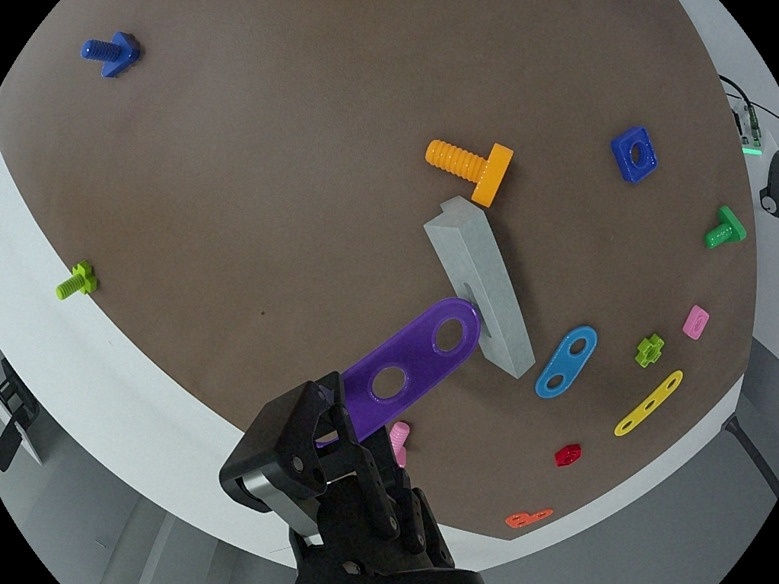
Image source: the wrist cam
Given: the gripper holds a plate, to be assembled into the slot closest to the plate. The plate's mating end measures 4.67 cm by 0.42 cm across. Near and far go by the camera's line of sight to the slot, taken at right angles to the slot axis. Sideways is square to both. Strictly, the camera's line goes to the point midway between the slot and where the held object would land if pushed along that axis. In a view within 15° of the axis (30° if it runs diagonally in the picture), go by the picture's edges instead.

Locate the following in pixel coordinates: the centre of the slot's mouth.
(478, 311)
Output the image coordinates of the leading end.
(477, 312)
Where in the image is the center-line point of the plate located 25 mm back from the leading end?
(451, 334)
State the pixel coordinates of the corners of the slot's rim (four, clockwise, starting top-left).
(462, 281), (469, 284), (492, 339), (486, 335)
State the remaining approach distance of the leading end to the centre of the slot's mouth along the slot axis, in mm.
1 mm
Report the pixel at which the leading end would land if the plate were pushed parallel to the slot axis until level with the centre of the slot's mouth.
(478, 311)
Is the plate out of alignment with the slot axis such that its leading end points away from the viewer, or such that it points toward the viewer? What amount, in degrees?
2.4° away
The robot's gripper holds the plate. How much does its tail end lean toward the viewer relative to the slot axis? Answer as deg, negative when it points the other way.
2.4
